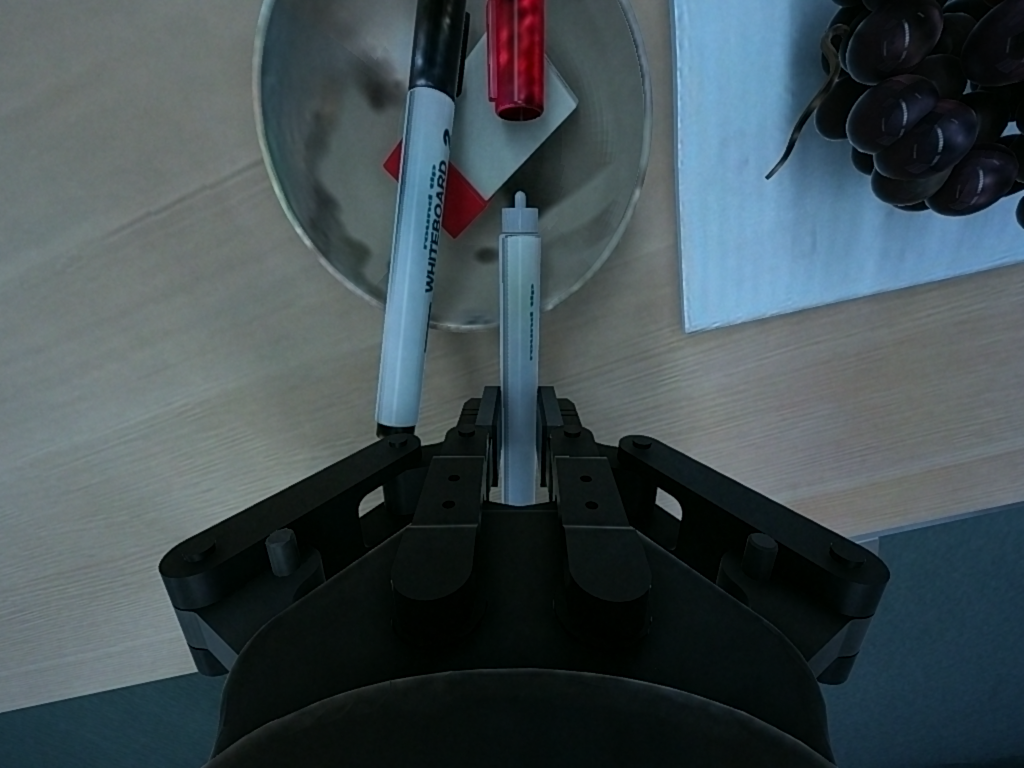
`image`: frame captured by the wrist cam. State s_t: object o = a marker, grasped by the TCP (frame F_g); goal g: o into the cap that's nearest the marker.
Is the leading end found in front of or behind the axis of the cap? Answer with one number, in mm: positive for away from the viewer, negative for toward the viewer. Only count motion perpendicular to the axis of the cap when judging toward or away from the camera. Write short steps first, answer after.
Leading end at (520, 191), cap at (519, 114)
Gap along the axis ≈ 21.7 mm
Pushed straight in, it lands at (519, 112)
Its miss has a component of 2.5 px toward the viewer
Scale that way ≈ 1.13 px/mm
Offset = 2.5 / 1.13 = 2.2 mm
So: -2.2
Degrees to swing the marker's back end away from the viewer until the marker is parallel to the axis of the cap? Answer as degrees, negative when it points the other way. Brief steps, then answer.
Leading end at (520, 191)
50 mm back along its center line: (519, 345)
If it were straight, that would be at (521, 348)
The difference has a component of 2.0 px away from the viewer
At about 0.57 px/mm, that's 2.0 / 0.57 = 3.5 mm
Its back end leans asin(3.5 / 50) = 4° that way, so its leading end points toward the viewer
So: -4
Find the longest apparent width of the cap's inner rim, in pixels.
42
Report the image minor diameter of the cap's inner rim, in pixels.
14
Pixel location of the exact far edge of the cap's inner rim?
(519, 121)
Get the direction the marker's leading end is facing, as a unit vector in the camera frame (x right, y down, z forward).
[0.00, -0.94, -0.35]
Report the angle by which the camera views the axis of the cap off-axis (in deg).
74
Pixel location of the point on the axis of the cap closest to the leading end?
(519, 192)
